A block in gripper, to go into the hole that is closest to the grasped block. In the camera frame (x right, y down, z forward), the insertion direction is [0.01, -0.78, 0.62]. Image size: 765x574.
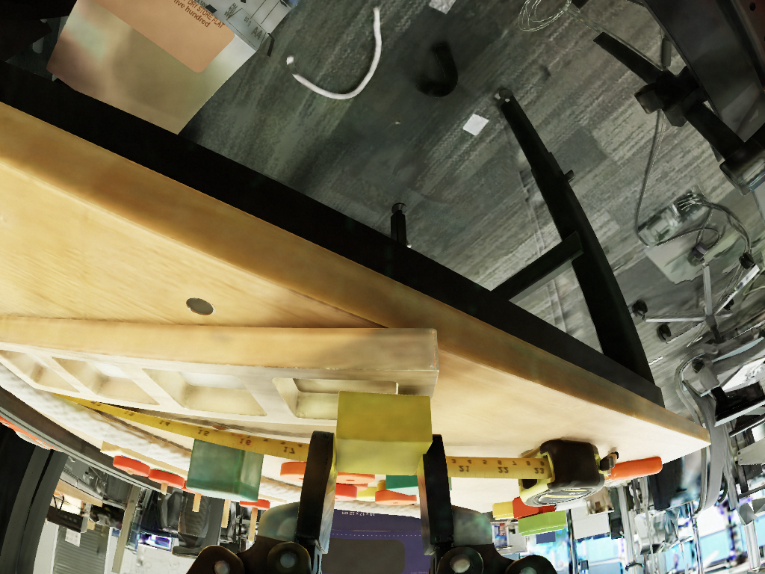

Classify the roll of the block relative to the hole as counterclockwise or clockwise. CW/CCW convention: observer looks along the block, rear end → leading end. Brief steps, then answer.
Across its leading end, its midline runs from (338, 413) to (420, 417)
Matched to the hole, that would run from (338, 415) to (421, 415)
So it's rolled about 7° clockwise
So: clockwise
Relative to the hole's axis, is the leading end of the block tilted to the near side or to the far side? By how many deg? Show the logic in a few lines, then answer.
If it were straight, the block would be seen about 70° from end-on
It's seen about 63° from end-on
Its rear end leans 70 - 63 = 7° to the near side, so its leading end points to the far side
So: far side, 7°
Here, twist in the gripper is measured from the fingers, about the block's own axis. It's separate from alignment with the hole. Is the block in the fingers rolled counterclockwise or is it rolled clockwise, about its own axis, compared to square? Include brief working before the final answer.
Across its leading end, its midline runs from (338, 413) to (420, 417)
Square in the fingers, that would run from (338, 415) to (421, 416)
So it's rolled about 6° clockwise
So: clockwise
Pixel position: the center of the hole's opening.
(339, 402)
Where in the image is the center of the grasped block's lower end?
(379, 415)
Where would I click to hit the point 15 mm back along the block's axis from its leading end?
(379, 457)
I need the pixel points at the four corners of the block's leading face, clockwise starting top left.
(338, 389), (430, 394), (412, 436), (337, 432)
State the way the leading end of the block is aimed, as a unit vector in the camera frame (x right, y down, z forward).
[0.01, -0.70, 0.71]
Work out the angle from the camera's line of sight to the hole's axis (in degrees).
69°
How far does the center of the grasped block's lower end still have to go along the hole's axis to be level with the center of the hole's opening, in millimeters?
4.6 mm
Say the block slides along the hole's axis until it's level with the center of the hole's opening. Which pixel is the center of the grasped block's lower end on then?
(380, 403)
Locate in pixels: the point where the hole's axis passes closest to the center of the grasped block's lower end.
(338, 414)
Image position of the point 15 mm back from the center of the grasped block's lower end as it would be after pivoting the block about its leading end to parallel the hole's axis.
(379, 458)
